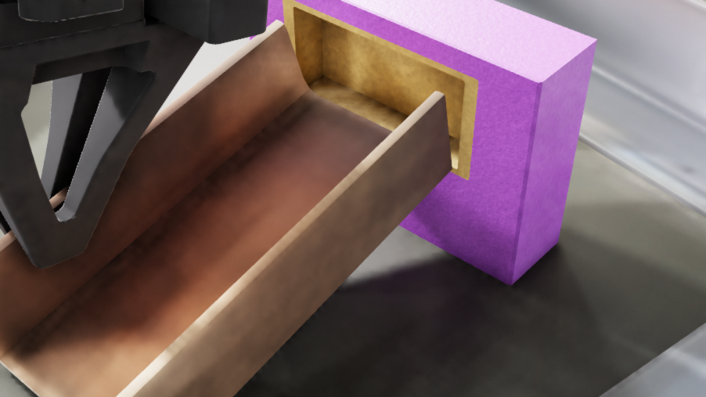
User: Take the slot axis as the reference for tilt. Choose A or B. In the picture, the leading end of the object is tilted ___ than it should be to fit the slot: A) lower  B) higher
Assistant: B

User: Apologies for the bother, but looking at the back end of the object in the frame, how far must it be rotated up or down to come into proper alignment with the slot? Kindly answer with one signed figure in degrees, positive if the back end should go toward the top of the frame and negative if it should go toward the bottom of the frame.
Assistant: +8°

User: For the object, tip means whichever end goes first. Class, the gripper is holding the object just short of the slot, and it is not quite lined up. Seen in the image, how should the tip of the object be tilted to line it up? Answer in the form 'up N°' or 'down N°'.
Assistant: down 8°

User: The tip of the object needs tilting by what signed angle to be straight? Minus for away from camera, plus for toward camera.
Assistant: -9°

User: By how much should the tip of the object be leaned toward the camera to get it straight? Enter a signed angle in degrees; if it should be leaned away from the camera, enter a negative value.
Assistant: -9°

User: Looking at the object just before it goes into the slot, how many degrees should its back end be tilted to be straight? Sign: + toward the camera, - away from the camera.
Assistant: +9°
